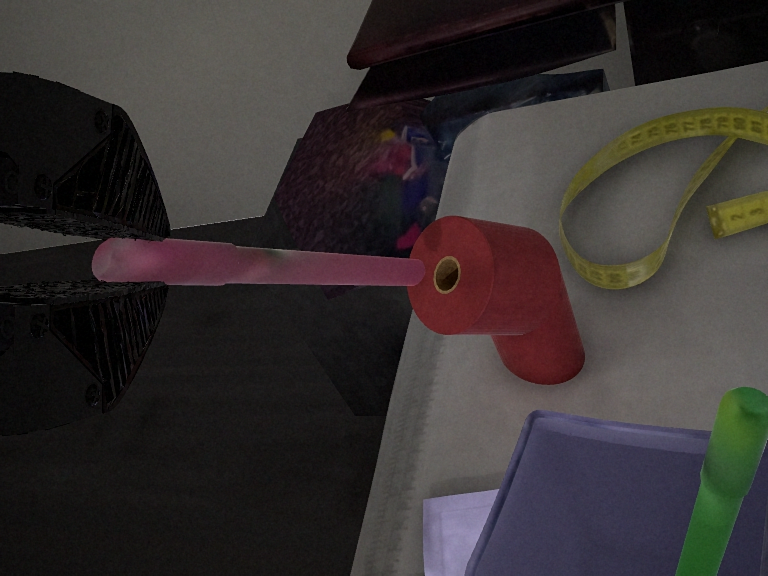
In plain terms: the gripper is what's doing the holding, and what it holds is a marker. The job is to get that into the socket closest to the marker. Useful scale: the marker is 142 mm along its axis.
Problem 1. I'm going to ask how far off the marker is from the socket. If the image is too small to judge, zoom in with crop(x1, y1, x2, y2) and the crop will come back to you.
crop(330, 210, 480, 360)
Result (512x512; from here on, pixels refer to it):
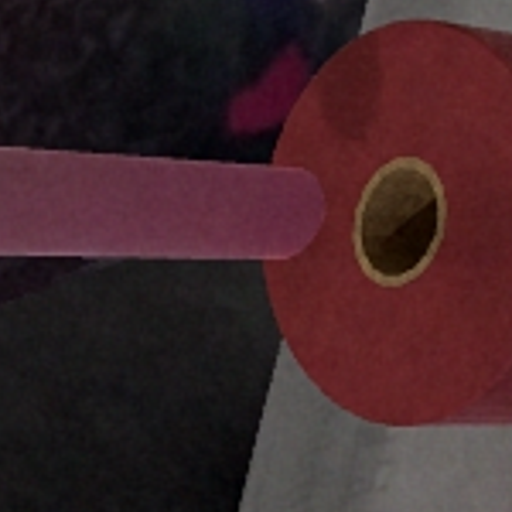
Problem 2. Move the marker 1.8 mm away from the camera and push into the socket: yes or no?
No. That move goes the wrong way. Swing the marker's back end 12 degrees away from the camera, pivoting on its leading end. Shift the marker 1.8 mm toward the camera. Then slide it straight in.
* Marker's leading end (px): [303, 212]
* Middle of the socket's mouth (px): [398, 222]
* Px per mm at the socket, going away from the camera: 5.8
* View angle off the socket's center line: 44 degrees
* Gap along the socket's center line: 14.8 mm
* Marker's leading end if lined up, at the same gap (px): [313, 214]
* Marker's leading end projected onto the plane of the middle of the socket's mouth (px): [388, 220]
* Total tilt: 12 degrees
